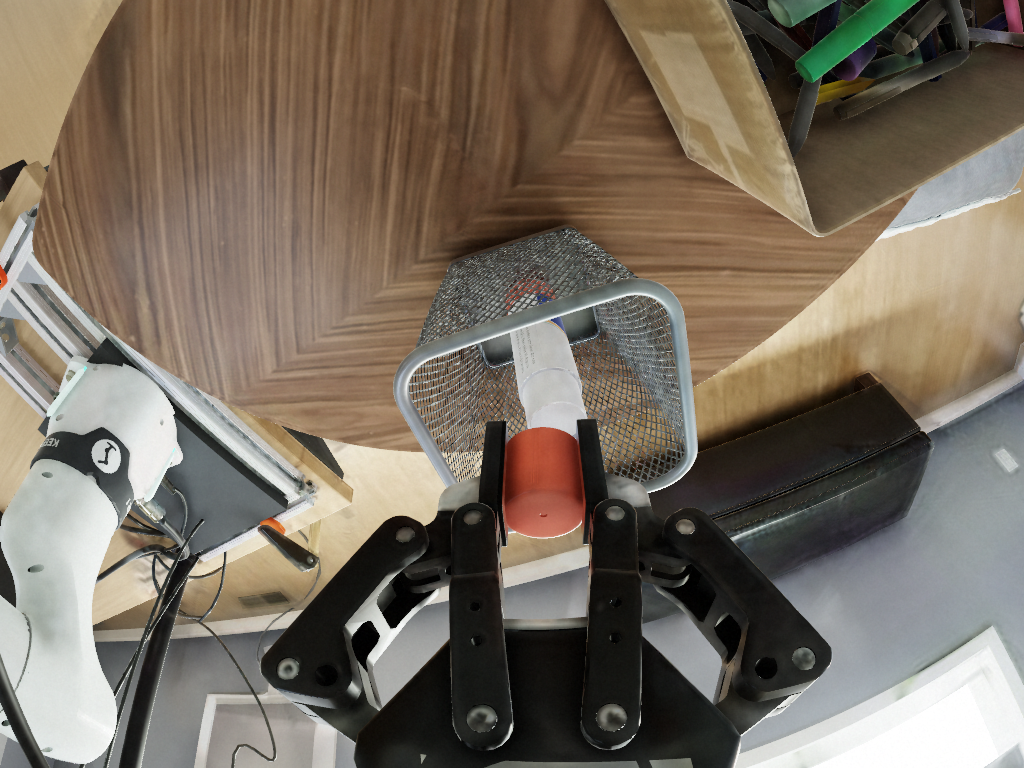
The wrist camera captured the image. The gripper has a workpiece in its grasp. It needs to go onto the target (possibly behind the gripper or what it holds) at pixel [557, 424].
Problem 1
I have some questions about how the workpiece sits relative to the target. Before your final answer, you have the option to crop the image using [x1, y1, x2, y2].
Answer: [440, 340, 660, 560]
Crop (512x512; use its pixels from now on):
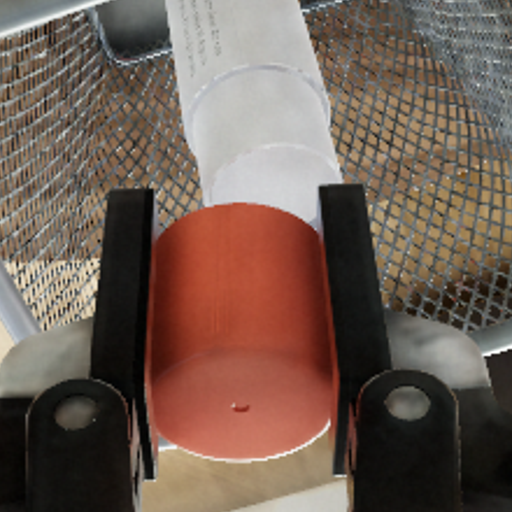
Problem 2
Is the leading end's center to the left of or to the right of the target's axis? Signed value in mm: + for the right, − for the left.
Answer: -7.4
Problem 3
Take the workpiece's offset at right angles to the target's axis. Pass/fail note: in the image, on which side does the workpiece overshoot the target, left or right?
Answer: Left
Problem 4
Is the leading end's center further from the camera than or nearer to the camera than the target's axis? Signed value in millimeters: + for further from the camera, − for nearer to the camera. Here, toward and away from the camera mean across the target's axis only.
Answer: -6.8
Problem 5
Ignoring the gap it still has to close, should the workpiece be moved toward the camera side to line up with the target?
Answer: No
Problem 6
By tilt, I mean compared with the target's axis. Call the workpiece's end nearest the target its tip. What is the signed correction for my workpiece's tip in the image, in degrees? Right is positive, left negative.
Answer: -6°
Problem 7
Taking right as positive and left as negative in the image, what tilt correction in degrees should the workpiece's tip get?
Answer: -6°
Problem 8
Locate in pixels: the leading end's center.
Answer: (239, 267)
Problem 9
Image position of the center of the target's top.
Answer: (274, 197)
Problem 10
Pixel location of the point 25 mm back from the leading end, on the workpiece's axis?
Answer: (241, 402)
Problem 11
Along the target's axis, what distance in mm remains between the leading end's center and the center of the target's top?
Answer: 20.4 mm
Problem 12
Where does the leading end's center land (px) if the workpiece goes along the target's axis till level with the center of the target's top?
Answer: (222, 175)
